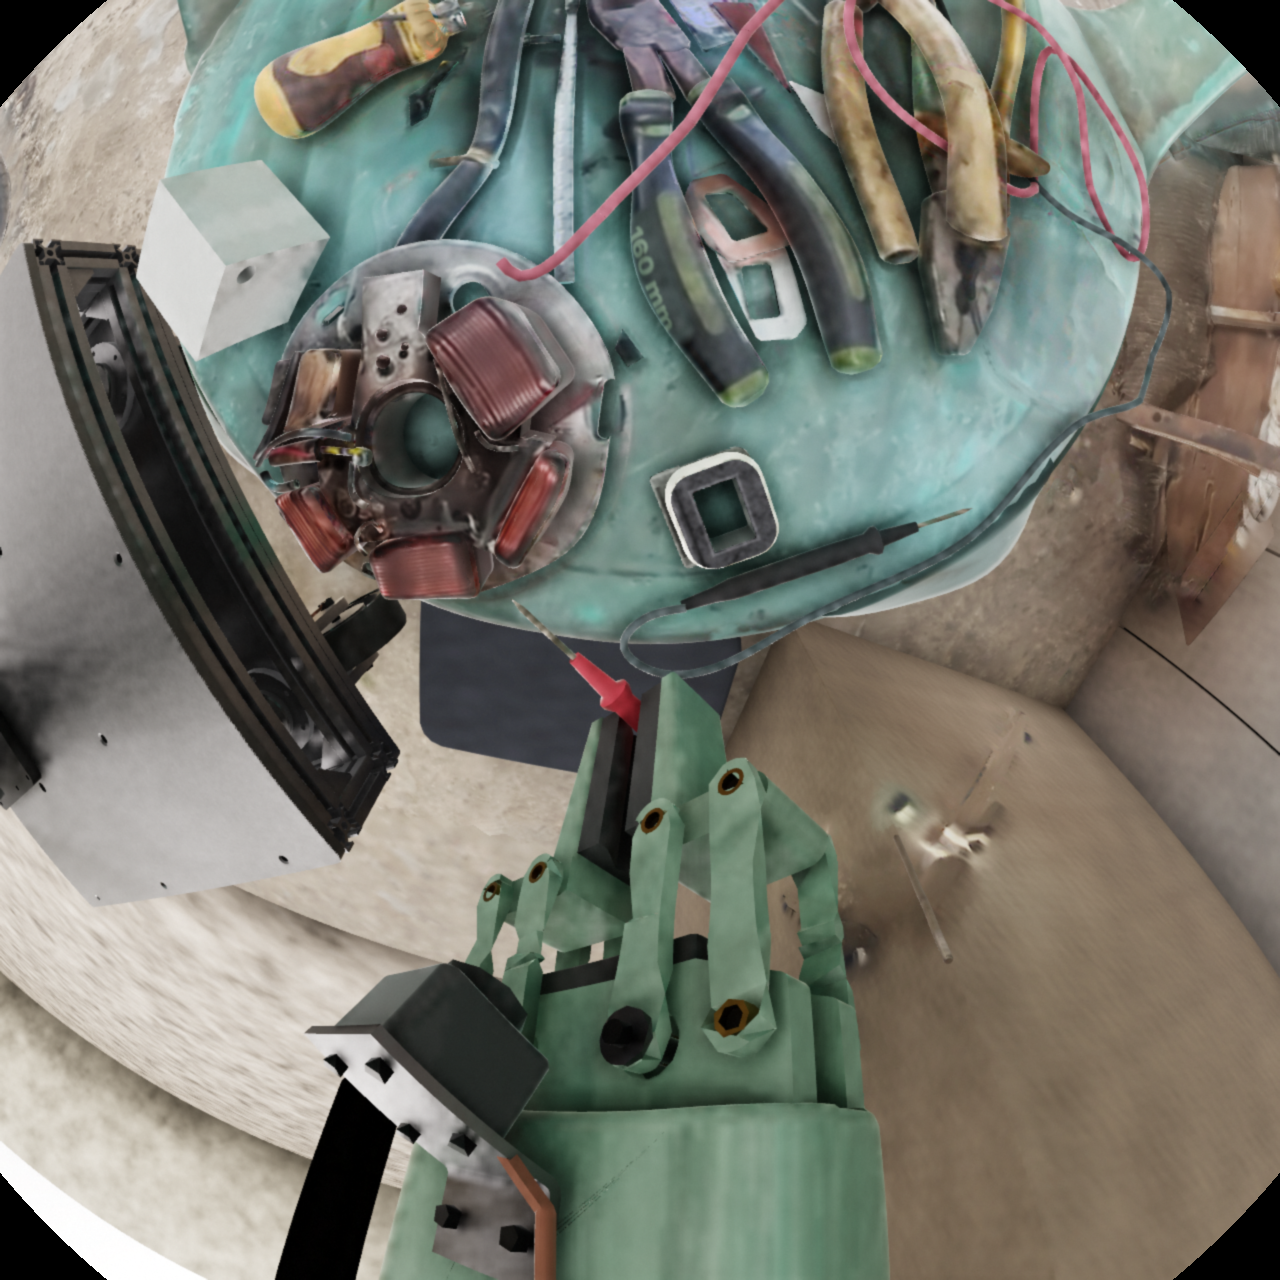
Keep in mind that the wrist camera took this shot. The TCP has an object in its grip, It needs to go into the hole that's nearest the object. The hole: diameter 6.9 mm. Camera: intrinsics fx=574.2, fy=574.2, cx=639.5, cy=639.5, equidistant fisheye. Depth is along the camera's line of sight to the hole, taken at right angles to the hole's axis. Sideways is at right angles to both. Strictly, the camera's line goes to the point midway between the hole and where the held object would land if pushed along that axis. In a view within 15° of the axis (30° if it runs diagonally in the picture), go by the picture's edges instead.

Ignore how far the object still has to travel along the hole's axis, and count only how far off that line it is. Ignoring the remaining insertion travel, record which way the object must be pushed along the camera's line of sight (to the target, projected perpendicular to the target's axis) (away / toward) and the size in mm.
Away, 7 mm

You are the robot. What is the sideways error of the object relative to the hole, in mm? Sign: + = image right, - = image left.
-2 mm

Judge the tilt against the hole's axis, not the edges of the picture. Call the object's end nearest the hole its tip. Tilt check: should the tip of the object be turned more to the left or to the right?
right

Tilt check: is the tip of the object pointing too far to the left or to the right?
left

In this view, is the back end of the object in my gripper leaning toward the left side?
No
